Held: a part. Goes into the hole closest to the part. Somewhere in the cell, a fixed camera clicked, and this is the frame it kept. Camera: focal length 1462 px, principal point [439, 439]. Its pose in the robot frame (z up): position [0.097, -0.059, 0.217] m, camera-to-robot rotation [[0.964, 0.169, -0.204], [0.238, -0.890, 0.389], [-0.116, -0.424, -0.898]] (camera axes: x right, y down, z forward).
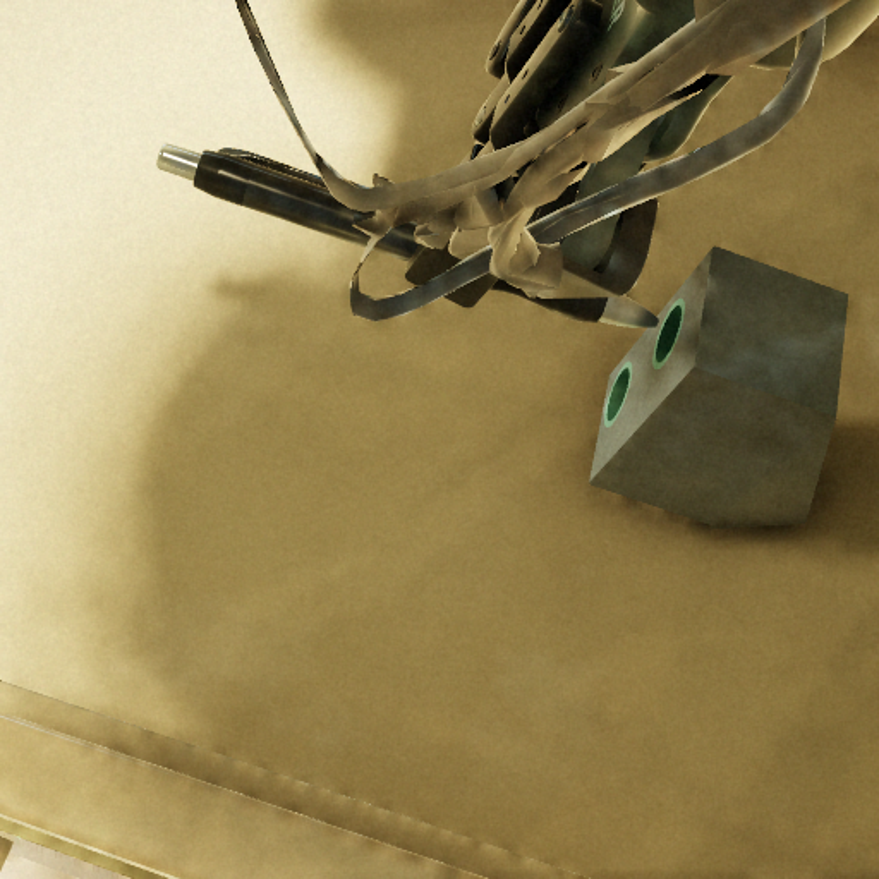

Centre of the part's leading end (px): [658, 323]
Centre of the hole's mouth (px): [668, 334]
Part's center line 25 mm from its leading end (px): [574, 295]
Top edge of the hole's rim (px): [679, 305]
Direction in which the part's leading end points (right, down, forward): [0.94, 0.30, 0.14]
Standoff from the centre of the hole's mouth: 5.8 mm
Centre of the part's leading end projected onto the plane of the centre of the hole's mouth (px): [677, 329]
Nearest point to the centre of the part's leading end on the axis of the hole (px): [649, 327]

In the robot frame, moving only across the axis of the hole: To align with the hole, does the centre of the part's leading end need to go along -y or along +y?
+y

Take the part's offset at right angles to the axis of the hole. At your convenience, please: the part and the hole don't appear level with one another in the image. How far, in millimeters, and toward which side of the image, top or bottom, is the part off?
Toward the top, 1.9 mm

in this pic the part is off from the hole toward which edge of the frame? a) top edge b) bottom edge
a

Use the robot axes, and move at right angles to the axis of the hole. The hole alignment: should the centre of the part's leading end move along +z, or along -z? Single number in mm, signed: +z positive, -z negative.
-6.7

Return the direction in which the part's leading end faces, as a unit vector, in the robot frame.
[0.93, 0.01, -0.36]

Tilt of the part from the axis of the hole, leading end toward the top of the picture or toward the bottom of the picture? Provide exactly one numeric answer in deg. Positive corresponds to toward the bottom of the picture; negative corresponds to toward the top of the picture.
-1

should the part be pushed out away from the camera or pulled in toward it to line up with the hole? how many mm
pushed out away from the camera, 7.2 mm

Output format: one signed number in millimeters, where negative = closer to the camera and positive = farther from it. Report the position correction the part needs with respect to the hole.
7.2

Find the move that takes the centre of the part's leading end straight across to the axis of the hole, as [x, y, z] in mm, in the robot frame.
[-2.6, 2.0, -6.7]

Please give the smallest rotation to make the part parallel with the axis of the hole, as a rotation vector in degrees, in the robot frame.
[0, 0, -1]
